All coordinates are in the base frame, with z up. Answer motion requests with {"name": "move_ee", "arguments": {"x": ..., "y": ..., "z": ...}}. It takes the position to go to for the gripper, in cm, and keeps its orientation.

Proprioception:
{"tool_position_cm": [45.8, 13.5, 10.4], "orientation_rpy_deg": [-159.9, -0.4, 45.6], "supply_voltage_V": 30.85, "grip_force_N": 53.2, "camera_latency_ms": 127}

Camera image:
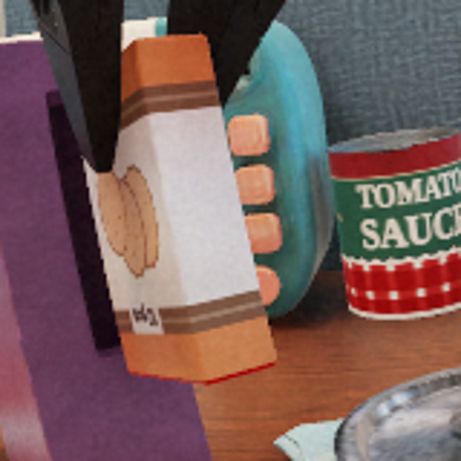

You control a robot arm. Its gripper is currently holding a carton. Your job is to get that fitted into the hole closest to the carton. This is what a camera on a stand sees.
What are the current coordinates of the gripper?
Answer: [45.8, 13.5, 10.4]
